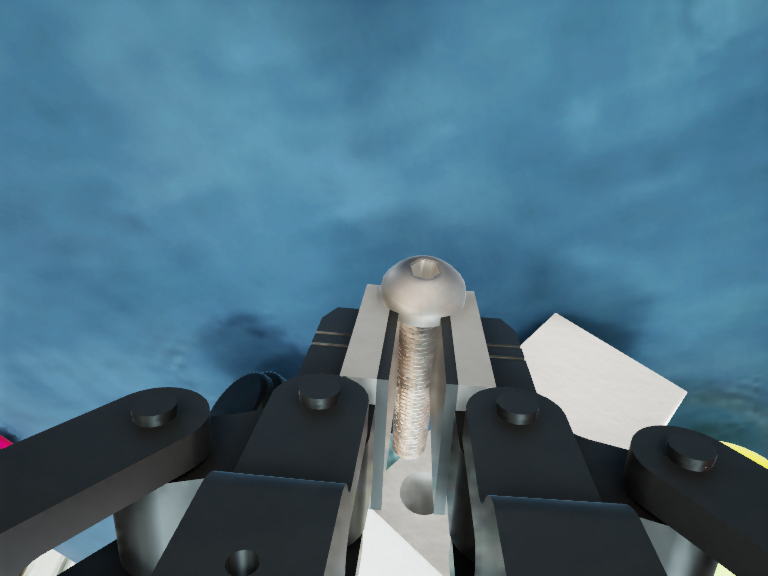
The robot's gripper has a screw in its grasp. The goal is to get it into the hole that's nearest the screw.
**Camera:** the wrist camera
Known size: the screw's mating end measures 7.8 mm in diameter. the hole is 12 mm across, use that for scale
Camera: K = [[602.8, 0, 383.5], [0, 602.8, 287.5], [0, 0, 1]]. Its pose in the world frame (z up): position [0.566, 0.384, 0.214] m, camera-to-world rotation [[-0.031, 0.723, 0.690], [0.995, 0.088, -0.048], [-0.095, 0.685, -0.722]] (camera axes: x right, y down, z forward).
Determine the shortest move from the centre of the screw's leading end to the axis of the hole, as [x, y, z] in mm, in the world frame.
[0.0, 5.0, -1.7]
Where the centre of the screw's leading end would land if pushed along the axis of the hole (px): (403, 497)
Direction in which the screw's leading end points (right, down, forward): [-0.02, 0.73, 0.69]

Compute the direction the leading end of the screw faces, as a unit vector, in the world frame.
[1.00, 0.01, 0.01]

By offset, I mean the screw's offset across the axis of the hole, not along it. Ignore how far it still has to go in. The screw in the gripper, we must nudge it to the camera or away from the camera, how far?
Away from the camera, 2.0 mm.

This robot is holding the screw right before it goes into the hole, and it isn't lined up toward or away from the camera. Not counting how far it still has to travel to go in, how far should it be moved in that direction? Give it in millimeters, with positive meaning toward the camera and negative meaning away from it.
-2.0 mm

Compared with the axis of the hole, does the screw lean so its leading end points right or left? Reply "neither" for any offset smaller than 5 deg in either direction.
neither
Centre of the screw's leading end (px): (408, 446)
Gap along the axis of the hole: 23.8 mm

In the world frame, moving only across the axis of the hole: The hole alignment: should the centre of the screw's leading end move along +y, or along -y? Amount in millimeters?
5.0 mm +y
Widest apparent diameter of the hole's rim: 47 px
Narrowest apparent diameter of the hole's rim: 43 px
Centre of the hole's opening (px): (422, 492)

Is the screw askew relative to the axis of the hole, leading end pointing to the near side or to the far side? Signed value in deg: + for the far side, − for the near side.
0
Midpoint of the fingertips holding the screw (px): (415, 350)
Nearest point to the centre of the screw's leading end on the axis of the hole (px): (430, 442)

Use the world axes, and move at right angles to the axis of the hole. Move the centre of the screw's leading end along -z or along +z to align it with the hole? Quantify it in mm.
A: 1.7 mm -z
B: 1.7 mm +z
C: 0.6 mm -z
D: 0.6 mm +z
A
